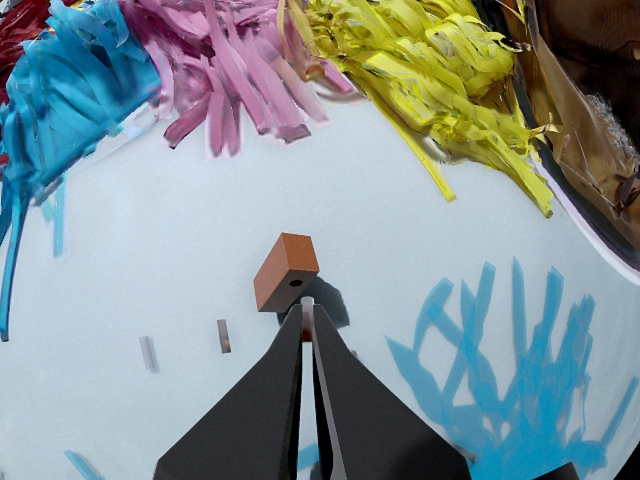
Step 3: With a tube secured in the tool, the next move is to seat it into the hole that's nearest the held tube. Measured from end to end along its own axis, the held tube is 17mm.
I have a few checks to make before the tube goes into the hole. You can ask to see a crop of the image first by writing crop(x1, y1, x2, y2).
crop(260, 240, 370, 350)
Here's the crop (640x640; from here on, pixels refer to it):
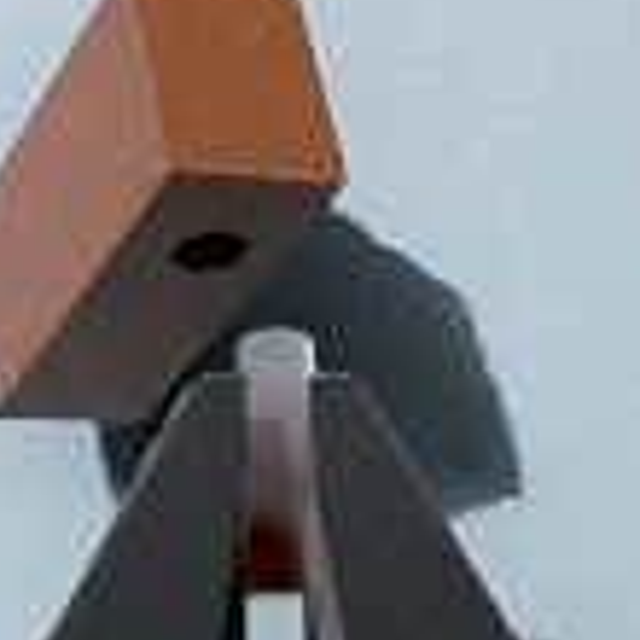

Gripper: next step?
Swing the tube's tail end 12° right, pivoting on its leading end. Shift the tube 2.8 mm left and 5.2 mm to the near side. Then guide it straight in.

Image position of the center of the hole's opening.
[209, 251]

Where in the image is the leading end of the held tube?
[276, 343]

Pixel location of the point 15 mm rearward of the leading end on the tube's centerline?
[276, 562]

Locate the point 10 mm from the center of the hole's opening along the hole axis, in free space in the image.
[241, 392]

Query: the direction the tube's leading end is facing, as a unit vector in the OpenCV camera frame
[-0.02, -0.81, 0.59]

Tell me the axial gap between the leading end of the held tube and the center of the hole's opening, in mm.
4.9 mm

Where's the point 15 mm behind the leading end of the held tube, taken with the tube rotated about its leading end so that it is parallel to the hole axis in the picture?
[328, 557]

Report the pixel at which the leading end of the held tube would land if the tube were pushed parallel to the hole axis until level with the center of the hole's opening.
[260, 278]

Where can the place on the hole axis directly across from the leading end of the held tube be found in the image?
[224, 319]
